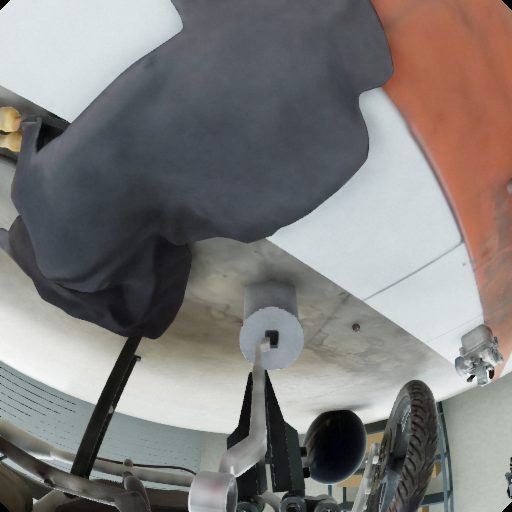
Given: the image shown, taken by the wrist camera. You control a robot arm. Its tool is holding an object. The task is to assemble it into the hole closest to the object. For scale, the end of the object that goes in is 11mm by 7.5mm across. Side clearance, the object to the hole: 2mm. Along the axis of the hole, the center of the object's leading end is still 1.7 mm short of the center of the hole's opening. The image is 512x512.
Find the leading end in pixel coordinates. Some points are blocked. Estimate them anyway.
[265, 342]
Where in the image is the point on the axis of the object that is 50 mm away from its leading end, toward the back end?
[267, 359]
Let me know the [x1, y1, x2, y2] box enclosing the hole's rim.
[264, 330, 279, 348]
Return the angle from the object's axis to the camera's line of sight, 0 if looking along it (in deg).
12°
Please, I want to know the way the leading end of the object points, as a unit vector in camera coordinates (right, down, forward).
[0.02, 0.14, 0.99]
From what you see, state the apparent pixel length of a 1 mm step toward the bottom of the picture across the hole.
1.2
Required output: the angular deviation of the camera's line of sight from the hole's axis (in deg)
8°
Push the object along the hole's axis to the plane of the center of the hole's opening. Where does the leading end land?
[265, 342]
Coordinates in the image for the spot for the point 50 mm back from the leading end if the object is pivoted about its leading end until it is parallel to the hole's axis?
[264, 355]
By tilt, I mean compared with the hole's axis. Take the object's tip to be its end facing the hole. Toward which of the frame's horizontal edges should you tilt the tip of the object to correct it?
Toward the bottom edge
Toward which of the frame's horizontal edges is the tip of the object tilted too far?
Toward the top edge
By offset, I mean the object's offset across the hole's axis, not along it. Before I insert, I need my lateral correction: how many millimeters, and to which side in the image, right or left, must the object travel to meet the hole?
4.7 mm, right
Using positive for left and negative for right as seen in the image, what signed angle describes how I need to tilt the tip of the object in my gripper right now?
-2°
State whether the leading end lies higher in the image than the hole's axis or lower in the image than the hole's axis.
Lower
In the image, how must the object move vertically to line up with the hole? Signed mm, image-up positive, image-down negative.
+2.5 mm
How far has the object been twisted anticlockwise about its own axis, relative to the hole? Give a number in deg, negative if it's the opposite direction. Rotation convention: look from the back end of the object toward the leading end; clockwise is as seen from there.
4
